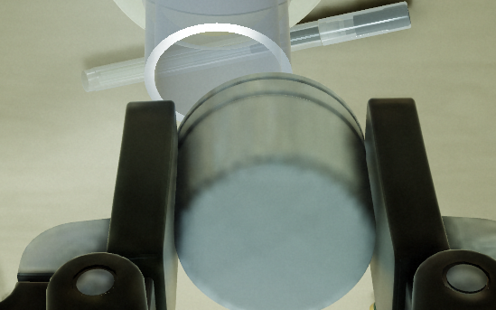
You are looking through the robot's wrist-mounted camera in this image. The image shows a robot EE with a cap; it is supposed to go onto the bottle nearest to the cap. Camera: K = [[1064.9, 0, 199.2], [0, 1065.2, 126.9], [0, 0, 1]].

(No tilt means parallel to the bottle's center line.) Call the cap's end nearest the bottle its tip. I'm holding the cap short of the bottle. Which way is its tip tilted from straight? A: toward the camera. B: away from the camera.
B
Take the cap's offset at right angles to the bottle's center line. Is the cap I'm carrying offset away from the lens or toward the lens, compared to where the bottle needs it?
It's offset away from the lens.
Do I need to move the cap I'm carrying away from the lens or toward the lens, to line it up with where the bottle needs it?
I need to move it toward the lens.
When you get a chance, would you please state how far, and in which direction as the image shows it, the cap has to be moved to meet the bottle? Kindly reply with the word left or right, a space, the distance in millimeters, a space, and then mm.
left 7.9 mm
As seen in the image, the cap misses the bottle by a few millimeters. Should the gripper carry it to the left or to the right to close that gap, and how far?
To the left, 7.9 mm
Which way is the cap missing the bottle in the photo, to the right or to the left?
It's missing it to the right.
